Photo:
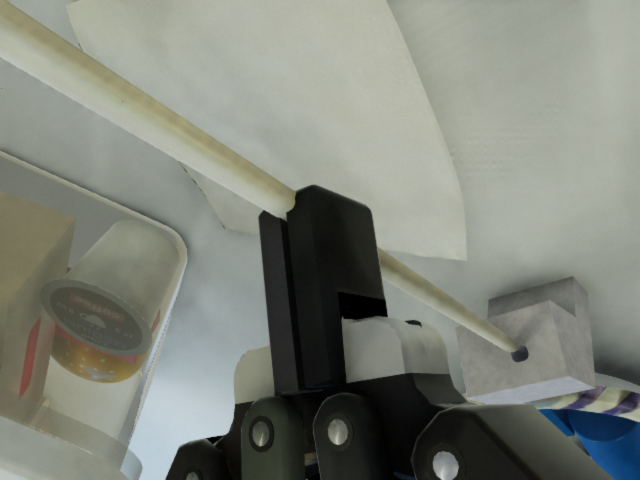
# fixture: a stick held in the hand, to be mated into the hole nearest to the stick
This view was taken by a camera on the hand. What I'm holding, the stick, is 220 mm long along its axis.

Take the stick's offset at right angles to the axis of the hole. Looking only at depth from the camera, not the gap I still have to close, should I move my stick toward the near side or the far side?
Toward the near side.
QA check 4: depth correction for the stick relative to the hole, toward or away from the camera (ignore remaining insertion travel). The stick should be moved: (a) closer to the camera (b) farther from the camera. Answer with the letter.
a
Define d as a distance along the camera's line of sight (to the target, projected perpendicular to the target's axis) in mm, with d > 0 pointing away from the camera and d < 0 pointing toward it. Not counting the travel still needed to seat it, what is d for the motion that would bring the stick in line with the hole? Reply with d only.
-3
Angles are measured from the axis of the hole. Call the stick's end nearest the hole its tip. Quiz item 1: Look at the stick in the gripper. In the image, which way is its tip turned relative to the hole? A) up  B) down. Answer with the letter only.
B
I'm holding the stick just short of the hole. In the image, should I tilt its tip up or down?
Up
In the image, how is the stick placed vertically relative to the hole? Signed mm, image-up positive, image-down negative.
+1 mm
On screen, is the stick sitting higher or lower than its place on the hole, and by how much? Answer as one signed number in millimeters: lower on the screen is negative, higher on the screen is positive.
+1 mm
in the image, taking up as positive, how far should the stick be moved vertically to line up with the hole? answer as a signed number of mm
-1 mm
